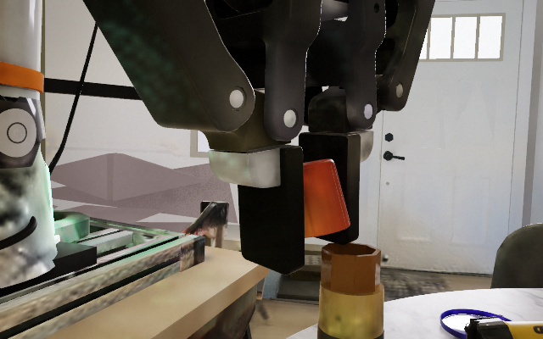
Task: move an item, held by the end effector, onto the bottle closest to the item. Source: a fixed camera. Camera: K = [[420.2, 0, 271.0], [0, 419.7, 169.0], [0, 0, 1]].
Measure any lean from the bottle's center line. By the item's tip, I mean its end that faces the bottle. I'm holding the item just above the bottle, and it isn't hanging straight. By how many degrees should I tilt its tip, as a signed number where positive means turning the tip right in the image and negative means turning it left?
-11.2°
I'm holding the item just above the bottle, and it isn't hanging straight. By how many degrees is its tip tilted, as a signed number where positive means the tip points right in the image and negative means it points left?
11.2°
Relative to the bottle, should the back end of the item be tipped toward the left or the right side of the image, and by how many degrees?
Toward the right side, 11.2 degrees
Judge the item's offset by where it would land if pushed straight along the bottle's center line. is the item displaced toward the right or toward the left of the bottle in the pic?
toward the left
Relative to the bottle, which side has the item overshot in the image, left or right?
Left
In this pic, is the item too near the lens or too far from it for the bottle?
Too near
